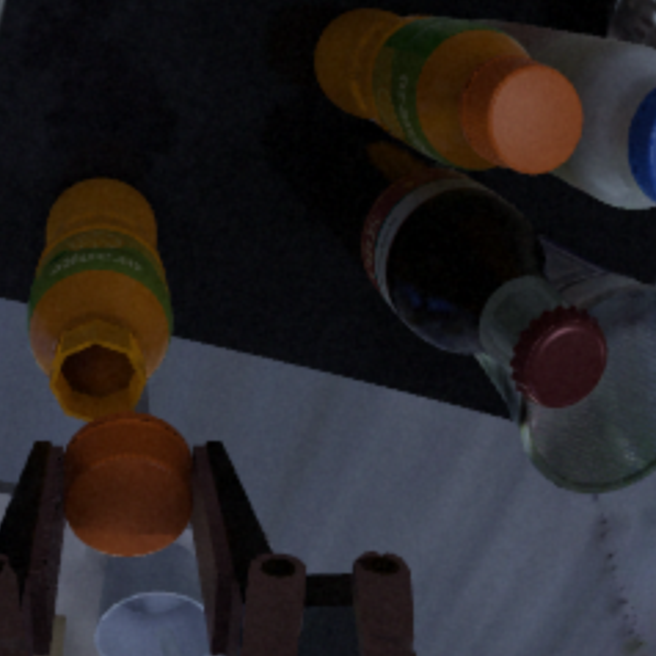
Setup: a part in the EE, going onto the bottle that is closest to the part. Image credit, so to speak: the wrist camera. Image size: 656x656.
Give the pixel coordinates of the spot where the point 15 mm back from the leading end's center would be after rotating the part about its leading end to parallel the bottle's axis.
(128, 501)
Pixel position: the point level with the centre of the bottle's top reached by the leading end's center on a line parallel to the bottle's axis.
(125, 405)
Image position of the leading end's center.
(127, 467)
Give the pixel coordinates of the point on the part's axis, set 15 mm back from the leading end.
(128, 504)
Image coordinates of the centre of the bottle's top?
(97, 383)
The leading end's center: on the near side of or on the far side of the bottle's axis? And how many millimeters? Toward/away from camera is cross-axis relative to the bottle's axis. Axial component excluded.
Far side, 7.0 mm
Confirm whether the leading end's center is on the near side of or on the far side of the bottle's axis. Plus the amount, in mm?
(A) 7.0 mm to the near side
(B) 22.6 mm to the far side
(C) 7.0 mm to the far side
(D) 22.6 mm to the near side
C
